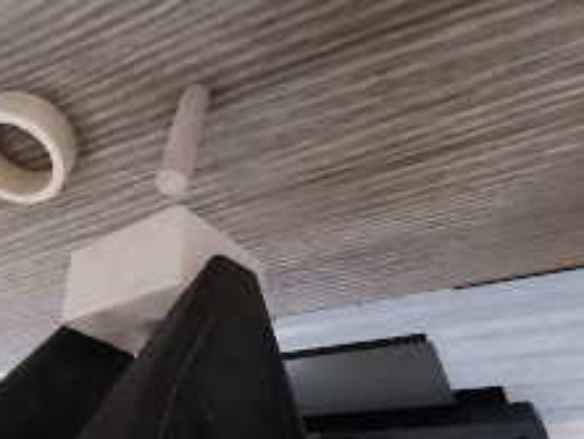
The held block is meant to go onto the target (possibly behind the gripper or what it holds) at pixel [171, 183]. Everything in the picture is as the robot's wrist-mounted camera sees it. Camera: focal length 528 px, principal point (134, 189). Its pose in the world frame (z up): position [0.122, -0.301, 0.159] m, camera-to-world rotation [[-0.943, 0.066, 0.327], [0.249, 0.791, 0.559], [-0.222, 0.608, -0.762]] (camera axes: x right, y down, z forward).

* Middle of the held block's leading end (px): (167, 258)
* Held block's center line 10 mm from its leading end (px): (166, 303)
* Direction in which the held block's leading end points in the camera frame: [0.06, -0.81, 0.59]
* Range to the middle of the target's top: 13.9 cm
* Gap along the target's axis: 32.1 mm
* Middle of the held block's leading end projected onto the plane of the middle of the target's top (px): (189, 169)
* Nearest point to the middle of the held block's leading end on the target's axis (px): (146, 272)
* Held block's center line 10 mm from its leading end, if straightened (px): (158, 295)
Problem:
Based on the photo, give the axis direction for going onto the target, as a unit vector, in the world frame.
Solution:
[0.00, 0.00, -1.00]
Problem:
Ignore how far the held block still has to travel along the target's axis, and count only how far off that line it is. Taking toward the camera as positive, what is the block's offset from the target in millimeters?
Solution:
6.0 mm
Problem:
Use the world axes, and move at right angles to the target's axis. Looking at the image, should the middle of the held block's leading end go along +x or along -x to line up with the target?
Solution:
+x
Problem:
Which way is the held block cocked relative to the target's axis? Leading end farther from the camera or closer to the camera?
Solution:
Closer
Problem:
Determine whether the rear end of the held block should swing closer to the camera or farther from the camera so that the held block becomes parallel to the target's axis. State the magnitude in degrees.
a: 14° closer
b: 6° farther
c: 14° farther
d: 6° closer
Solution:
a
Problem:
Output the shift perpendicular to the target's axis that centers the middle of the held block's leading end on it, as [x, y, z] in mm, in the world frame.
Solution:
[5.7, 4.1, 0.0]
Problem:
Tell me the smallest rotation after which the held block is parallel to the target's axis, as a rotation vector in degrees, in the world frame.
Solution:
[17, 5, 0]
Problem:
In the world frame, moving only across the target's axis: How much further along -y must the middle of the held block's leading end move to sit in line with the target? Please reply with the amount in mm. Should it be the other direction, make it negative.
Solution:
-4.1
